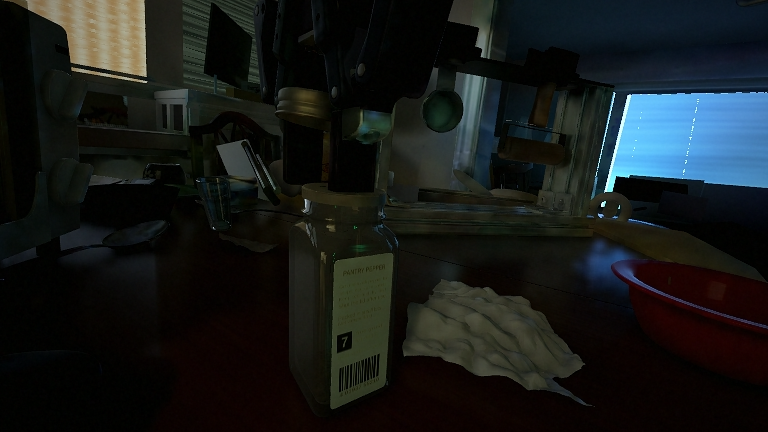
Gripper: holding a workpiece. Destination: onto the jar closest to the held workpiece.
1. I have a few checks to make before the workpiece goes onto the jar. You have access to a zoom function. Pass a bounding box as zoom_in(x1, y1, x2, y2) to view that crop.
zoom_in(210, 30, 420, 240)
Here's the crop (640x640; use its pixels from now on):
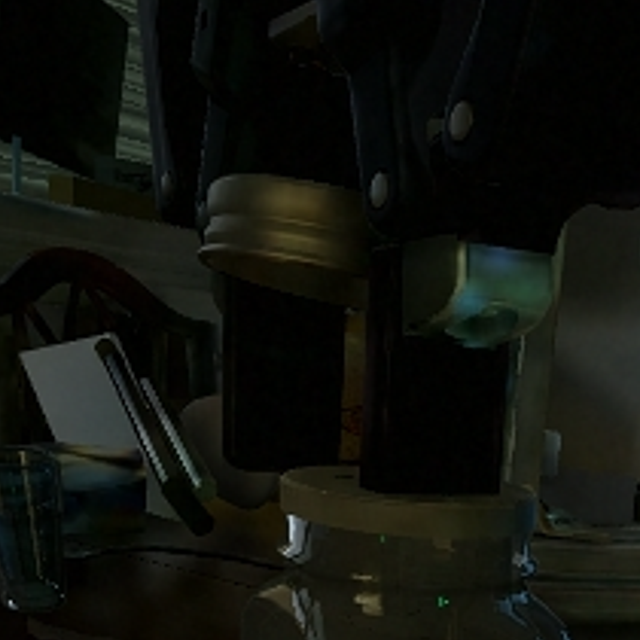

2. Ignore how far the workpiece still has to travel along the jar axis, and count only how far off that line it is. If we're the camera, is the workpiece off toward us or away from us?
away from us

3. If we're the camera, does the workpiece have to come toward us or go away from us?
toward us

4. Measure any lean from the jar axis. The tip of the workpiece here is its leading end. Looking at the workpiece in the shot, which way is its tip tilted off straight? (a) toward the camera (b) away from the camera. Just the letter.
a

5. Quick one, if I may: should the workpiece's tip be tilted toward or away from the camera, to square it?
Away

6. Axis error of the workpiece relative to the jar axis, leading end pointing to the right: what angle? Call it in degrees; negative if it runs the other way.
-5

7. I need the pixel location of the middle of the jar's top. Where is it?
[410, 481]

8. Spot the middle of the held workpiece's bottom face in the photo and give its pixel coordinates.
[342, 293]

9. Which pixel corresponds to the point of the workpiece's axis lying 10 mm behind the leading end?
[352, 231]

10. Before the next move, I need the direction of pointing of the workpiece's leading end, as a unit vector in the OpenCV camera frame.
[-0.18, 0.98, 0.11]

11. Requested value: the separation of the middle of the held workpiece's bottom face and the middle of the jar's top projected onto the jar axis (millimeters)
28.4

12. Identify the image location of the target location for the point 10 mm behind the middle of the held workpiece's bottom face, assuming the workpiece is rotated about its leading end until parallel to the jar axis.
[346, 229]

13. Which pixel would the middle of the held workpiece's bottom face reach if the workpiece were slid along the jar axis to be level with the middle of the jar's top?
[331, 466]
